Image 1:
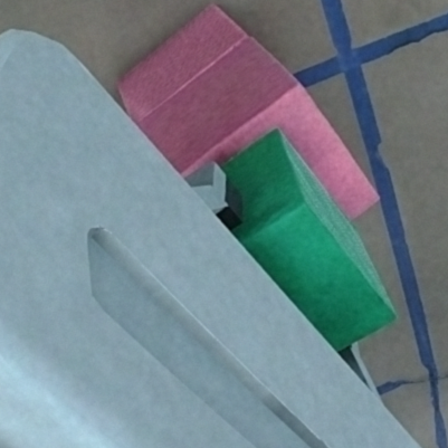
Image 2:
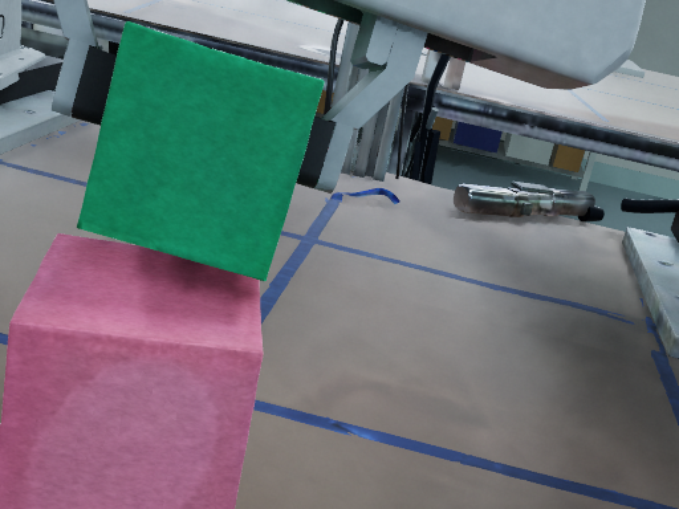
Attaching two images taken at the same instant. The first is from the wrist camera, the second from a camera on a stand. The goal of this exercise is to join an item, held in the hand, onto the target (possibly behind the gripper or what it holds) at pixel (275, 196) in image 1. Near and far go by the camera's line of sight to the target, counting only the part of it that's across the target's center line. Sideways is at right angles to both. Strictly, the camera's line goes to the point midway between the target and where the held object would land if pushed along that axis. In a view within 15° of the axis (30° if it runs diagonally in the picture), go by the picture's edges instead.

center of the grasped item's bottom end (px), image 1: (254, 224)
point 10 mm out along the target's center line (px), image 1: (283, 210)
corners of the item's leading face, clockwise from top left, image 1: (147, 218), (277, 125), (357, 230), (234, 310)
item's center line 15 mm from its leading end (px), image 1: (258, 247)
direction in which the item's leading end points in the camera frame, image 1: [-0.09, -0.53, 0.84]
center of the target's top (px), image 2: (150, 286)
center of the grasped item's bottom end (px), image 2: (175, 232)
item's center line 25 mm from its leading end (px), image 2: (202, 142)
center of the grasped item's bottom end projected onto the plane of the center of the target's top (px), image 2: (168, 274)
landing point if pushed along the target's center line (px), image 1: (245, 206)

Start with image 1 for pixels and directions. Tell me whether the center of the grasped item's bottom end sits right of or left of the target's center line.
left

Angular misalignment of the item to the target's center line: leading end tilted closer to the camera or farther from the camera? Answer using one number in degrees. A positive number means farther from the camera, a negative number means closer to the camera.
7

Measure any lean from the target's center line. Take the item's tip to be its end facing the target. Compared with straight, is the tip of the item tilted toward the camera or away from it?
The tip is tilted 7° away from the camera.

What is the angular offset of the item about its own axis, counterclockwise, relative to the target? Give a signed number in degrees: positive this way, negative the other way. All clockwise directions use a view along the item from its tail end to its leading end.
1

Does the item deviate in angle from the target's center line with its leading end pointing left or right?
right

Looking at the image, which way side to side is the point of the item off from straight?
Right

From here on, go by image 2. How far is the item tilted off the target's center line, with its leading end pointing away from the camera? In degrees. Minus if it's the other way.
-7

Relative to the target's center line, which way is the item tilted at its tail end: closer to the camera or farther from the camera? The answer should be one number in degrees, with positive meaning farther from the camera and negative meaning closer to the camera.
7
